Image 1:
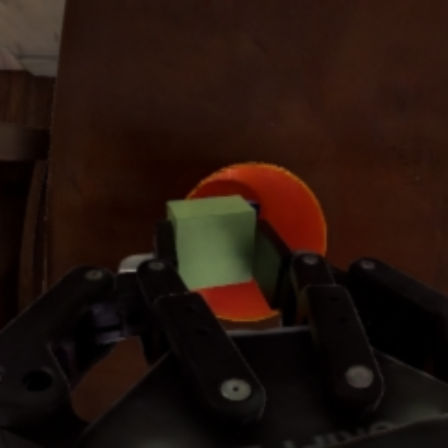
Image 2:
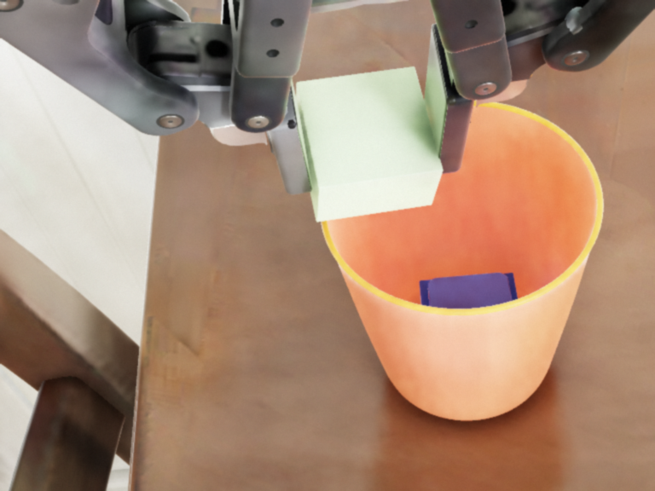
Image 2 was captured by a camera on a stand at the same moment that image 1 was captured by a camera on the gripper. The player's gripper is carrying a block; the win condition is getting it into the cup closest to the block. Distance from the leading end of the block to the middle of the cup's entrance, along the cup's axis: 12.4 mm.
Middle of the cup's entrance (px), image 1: (251, 244)
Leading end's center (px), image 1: (203, 232)
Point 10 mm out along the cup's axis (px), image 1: (256, 248)
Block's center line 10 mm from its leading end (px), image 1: (210, 242)
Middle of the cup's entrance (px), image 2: (458, 197)
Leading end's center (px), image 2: (362, 162)
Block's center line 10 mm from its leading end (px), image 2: (365, 143)
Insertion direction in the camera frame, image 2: [0.15, 0.60, 0.78]
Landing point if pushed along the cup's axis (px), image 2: (367, 192)
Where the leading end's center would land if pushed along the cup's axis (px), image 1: (200, 228)
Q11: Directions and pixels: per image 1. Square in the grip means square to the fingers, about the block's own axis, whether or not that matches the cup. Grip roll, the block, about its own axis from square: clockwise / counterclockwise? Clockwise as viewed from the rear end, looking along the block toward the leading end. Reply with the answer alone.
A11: Counterclockwise
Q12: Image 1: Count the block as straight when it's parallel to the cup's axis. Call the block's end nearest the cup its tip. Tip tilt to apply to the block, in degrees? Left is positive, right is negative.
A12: -9.1°
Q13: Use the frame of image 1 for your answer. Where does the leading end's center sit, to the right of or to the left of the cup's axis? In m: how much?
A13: 0.0242 m left
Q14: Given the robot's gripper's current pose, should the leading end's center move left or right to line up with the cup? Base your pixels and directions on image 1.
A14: Right
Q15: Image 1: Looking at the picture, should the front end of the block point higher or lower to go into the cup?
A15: lower
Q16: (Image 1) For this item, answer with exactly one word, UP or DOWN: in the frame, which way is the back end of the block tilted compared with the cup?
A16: DOWN
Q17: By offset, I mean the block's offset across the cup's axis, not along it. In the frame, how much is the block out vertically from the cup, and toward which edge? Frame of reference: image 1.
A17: 8.1 mm, toward the top edge
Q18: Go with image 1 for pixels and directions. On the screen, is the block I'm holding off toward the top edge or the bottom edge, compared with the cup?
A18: top
